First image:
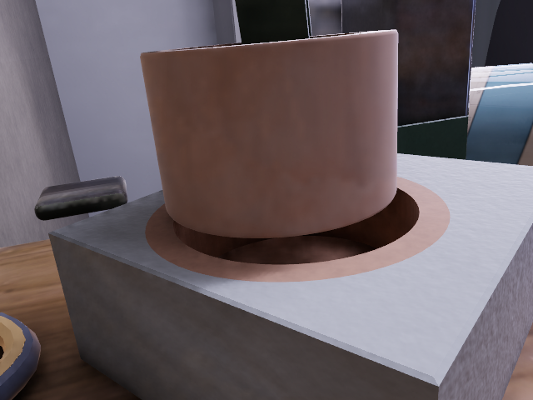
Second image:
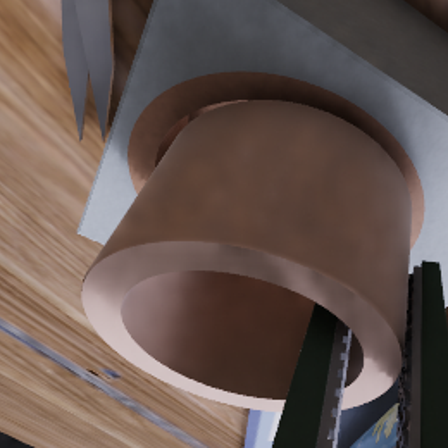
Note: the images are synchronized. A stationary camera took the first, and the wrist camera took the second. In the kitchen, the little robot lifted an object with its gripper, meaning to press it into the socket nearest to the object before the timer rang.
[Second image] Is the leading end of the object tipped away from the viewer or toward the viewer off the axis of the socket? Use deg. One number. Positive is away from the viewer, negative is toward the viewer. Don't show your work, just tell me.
0
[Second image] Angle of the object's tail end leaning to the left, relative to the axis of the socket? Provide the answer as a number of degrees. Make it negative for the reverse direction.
0
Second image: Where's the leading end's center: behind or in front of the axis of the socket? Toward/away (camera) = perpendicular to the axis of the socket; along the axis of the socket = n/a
In front
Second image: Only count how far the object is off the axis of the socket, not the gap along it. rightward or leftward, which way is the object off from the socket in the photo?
rightward
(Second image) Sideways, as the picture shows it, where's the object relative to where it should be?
Too far right
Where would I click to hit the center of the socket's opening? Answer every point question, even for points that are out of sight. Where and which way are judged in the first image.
(293, 207)
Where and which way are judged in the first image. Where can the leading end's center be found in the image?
(279, 191)
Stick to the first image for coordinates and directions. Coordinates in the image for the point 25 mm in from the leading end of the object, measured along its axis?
(274, 120)
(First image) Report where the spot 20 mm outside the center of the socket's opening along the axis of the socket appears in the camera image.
(290, 150)
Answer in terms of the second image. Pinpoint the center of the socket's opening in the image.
(275, 204)
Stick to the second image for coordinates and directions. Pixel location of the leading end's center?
(288, 204)
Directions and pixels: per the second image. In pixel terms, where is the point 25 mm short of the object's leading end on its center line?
(269, 266)
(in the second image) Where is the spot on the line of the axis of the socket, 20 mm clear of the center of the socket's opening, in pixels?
(260, 250)
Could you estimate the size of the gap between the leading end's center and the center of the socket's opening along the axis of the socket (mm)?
4.2
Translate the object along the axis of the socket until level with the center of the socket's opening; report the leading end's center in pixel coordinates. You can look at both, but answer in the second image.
(291, 196)
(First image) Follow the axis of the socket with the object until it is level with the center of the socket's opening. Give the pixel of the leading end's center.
(280, 202)
